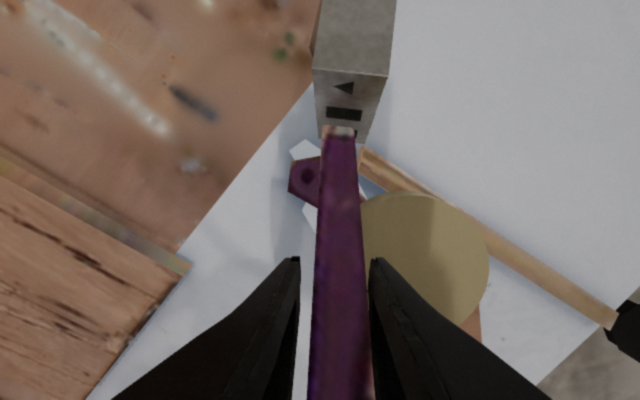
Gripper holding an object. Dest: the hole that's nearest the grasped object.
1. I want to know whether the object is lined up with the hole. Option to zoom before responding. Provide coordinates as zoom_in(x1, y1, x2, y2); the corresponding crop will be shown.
zoom_in(240, 70, 420, 250)
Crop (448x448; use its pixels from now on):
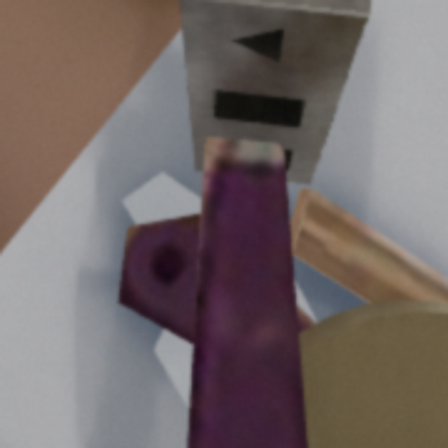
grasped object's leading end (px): (242, 154)
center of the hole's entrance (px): (257, 109)
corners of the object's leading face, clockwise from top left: (205, 136), (283, 140), (276, 170), (203, 167)
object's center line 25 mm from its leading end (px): (243, 277)
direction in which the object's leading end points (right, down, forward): [0.02, -0.92, 0.39]
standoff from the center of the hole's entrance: 6.3 mm
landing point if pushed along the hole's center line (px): (246, 122)
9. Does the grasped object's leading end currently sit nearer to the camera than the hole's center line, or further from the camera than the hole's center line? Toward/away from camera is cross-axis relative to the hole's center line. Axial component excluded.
further
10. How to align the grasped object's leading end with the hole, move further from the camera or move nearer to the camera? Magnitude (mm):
5.3 mm nearer
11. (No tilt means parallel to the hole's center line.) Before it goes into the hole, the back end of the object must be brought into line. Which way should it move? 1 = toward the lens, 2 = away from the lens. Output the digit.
2
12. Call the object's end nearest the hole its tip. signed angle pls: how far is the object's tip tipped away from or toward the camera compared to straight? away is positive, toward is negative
+13°
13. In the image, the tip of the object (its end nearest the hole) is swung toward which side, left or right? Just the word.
left
